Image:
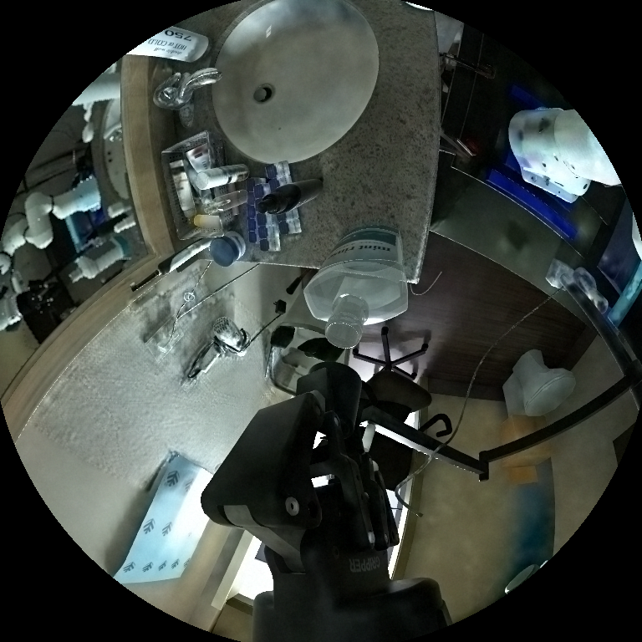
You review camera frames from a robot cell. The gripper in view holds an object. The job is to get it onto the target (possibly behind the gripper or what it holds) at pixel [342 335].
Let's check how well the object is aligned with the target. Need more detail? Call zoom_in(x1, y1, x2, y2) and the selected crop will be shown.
zoom_in(260, 250, 410, 400)
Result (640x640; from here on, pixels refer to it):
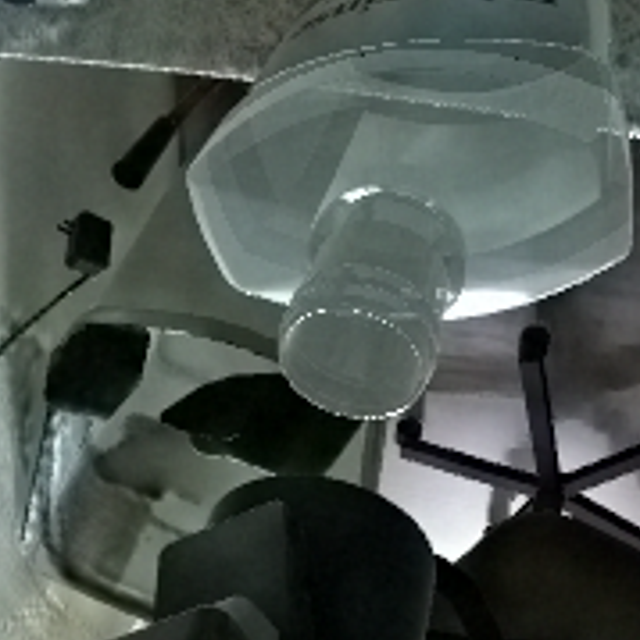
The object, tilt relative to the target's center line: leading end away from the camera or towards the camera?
Away
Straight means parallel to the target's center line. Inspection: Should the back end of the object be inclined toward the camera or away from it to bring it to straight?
The back end should be inclined 5.2° away from the camera.
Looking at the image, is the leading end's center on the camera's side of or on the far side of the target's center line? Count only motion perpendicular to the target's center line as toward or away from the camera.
Camera's side
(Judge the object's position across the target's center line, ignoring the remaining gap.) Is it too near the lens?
Yes
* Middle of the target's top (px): [351, 365]
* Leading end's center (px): [319, 555]
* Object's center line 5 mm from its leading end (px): [314, 576]
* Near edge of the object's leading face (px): [346, 478]
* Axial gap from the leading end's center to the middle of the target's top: 57.6 mm
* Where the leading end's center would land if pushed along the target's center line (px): [385, 344]
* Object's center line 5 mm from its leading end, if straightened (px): [312, 577]
